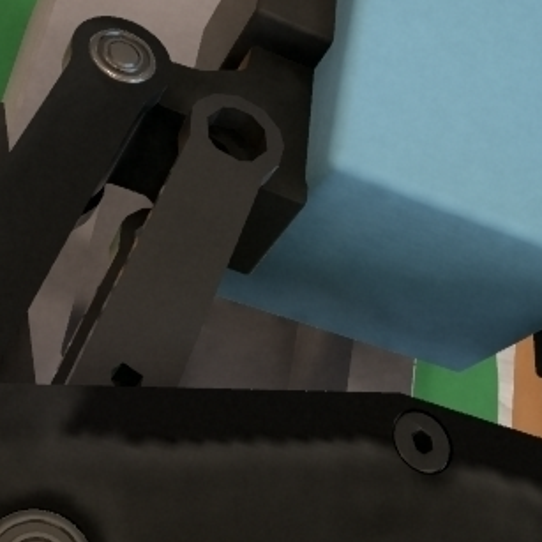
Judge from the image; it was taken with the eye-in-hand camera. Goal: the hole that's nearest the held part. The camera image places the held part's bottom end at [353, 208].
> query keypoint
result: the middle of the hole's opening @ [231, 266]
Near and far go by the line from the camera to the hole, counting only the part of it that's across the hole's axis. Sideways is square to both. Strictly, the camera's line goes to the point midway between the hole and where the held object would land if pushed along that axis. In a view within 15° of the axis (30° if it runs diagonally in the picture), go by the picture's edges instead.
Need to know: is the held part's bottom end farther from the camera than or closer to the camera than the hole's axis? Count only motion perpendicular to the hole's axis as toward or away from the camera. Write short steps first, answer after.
Lower end at [353, 208], hole at [231, 266]
Gap along the axis ≈ 10.5 mm
Pushed straight in, it lands at [312, 245]
Its miss has a component of 73.0 px farther from the camera
Scale that way ≈ 7.62 px/mm
Offset = 73.0 / 7.62 = 9.6 mm
Answer: Farther

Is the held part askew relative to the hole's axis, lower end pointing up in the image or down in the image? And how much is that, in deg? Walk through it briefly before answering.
Lower end at [353, 208]
20 mm back along its center line: [449, 124]
If it were straight, that would be at [449, 121]
The difference has a component of 2.7 px down in the image
At about 10.74 px/mm, that's 2.7 / 10.74 = 0.3 mm
Its top leans asin(0.3 / 20) = 1° that way, so its lower end points up in the image
Answer: Up, 1°

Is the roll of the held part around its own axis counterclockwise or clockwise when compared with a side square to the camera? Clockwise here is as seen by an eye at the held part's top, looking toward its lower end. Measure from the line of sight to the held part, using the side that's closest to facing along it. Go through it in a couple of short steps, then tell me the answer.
Across its lower end, its midline runs from [224, 161] to [472, 251]
Square to the camera, that would run from [262, 102] to [445, 314]
So it's rolled about 35° counterclockwise
Answer: Counterclockwise

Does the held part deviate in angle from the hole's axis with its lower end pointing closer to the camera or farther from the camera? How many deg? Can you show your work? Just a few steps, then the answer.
Lower end at [353, 208]
20 mm back along its center line: [449, 124]
If it were straight, that would be at [449, 121]
The difference has a component of 2.1 px closer to the camera
At about 7.84 px/mm, that's 2.1 / 7.84 = 0.3 mm
Its top leans asin(0.3 / 20) = 1° that way, so its lower end points farther from the camera
Answer: Farther, 1°

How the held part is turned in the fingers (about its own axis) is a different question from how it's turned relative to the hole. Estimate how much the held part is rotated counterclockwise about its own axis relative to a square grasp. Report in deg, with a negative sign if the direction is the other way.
1

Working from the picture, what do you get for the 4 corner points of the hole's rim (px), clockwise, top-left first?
[127, 102], [372, 191], [340, 438], [58, 359]

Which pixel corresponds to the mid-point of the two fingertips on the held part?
[431, 64]

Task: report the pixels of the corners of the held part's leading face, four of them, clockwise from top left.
[249, 45], [481, 139], [461, 377], [195, 293]

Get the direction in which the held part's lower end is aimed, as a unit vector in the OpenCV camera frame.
[-0.46, 0.40, 0.79]

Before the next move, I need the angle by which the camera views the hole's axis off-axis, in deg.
31°
